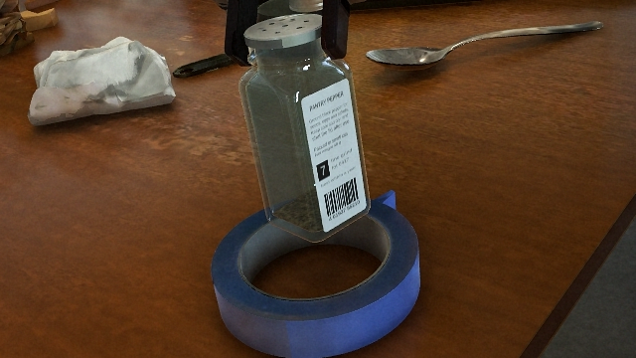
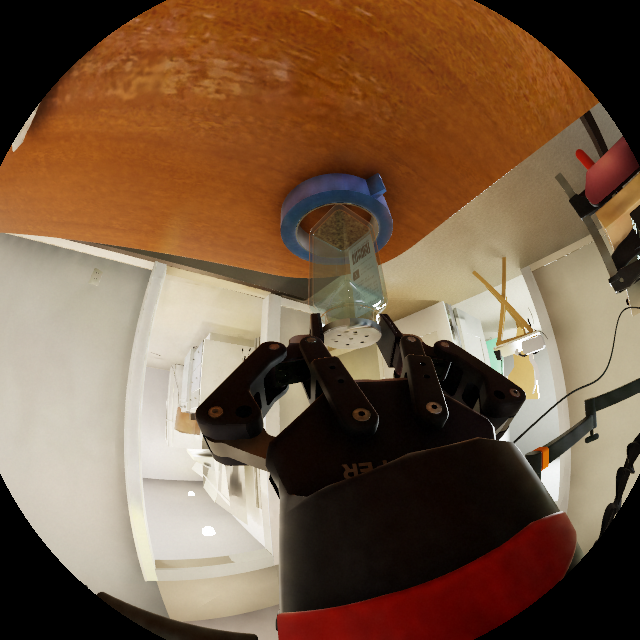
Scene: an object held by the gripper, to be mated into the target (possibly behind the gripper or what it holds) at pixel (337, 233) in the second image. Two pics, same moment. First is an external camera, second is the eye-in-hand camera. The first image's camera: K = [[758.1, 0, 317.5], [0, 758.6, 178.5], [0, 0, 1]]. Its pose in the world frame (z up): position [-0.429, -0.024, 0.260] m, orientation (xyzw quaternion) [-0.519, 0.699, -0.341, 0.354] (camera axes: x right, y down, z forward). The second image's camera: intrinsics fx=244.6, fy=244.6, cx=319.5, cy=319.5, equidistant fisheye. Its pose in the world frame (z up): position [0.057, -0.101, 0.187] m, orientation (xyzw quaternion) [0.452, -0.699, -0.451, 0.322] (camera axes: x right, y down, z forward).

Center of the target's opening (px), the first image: [313, 249]
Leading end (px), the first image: [319, 217]
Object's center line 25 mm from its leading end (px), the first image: [311, 175]
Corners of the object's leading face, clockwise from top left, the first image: [265, 223], [321, 191], [374, 210], [316, 246]
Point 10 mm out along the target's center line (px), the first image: [310, 234]
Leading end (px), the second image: [340, 227]
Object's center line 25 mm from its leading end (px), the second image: [342, 247]
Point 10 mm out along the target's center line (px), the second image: [338, 241]
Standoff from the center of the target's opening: 8.4 mm
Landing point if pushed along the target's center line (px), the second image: [340, 220]
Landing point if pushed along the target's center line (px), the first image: [321, 229]
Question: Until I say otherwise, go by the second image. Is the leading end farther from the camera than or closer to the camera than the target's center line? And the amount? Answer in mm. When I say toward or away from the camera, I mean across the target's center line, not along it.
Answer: 17.2 mm closer
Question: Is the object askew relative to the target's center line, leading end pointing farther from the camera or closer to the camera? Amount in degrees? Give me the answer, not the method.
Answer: 5° farther
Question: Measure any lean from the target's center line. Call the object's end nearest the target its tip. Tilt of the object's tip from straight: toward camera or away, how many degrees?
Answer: Away, 5°
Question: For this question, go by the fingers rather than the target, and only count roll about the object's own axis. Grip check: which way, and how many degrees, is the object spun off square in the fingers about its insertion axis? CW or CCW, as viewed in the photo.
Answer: CW 33°
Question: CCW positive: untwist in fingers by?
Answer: +33°
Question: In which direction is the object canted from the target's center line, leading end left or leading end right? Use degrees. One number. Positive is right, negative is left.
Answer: 1
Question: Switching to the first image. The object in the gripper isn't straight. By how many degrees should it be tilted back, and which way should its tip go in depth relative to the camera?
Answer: 5°, tip away from the camera
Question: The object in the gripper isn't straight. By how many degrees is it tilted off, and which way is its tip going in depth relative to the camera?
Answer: 5°, tip toward the camera
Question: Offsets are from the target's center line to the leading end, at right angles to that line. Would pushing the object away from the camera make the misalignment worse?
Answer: Yes
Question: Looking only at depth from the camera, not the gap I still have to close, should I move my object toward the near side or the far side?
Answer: Toward the near side.
